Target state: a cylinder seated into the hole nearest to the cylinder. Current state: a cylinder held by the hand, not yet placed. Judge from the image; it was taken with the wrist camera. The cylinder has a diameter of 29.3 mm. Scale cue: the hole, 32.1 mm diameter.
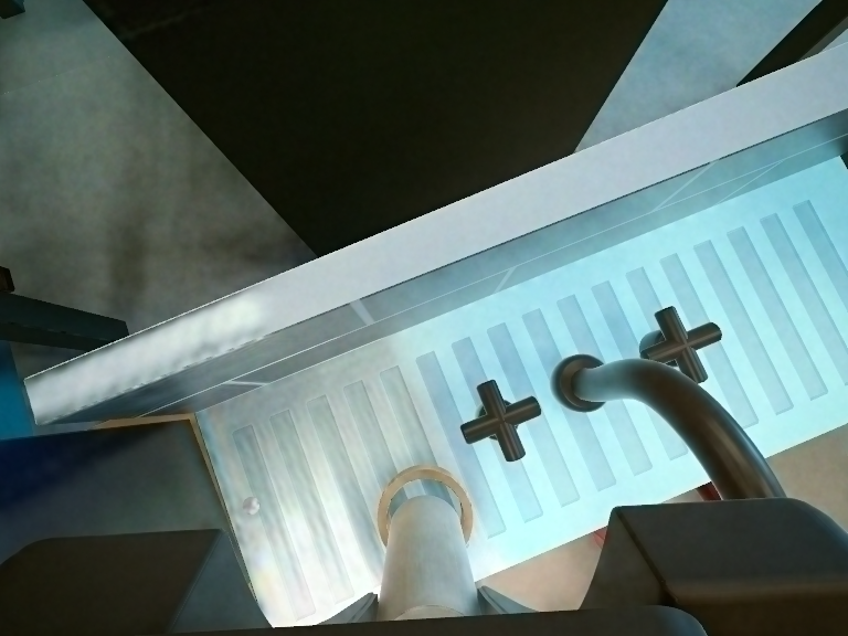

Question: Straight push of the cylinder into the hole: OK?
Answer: Not yet. Swing the cylinder's tail end 6 degrees toward the top of the picture, pivoting on its leading end. Shift the cylinder 0.004 m toward the top of the picture. Then push it straight in.
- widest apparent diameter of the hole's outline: 81 px
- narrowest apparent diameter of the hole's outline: 77 px
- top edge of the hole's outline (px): (425, 478)
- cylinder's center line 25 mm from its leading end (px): (426, 556)
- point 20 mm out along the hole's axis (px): (425, 531)
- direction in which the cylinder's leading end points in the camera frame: [-0.01, 0.05, 1.00]

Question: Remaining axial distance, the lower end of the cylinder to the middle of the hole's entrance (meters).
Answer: Hard to tell from nearly end-on: roughly 0.000 to 0.015 m. A side view would settle it.
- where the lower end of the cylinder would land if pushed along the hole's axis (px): (425, 527)
